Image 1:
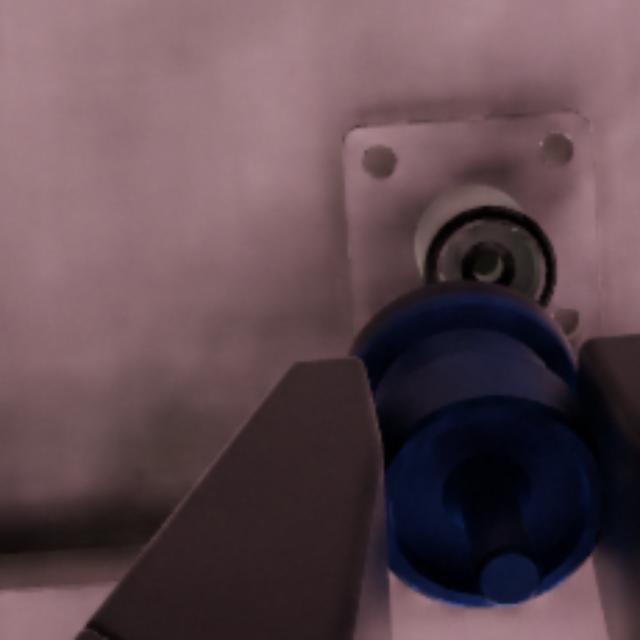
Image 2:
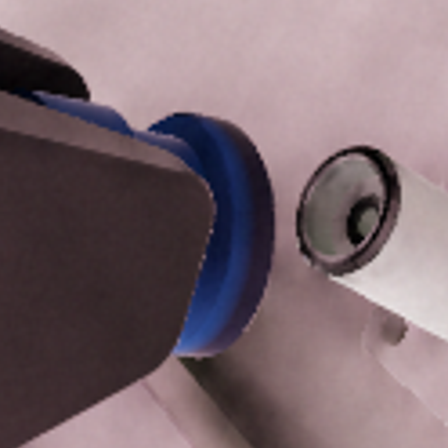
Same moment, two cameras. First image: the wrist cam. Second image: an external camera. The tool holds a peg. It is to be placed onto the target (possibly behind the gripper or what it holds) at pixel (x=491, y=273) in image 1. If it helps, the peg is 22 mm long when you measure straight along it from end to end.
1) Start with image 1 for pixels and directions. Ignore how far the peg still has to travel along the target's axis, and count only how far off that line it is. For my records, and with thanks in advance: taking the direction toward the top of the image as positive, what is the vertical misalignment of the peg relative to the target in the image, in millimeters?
-6 mm

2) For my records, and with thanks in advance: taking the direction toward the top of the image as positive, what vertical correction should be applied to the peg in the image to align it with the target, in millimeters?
+6 mm

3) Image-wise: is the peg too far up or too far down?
Too far down

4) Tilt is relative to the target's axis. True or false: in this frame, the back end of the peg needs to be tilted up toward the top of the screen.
True

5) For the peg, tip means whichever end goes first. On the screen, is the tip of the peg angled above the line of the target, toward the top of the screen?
Yes

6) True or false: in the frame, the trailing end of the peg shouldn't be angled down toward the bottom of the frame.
True

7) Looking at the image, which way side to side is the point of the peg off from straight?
Left

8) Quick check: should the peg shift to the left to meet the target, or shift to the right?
It should shift to the right.

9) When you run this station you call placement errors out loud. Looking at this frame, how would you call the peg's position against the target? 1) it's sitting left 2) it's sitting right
1
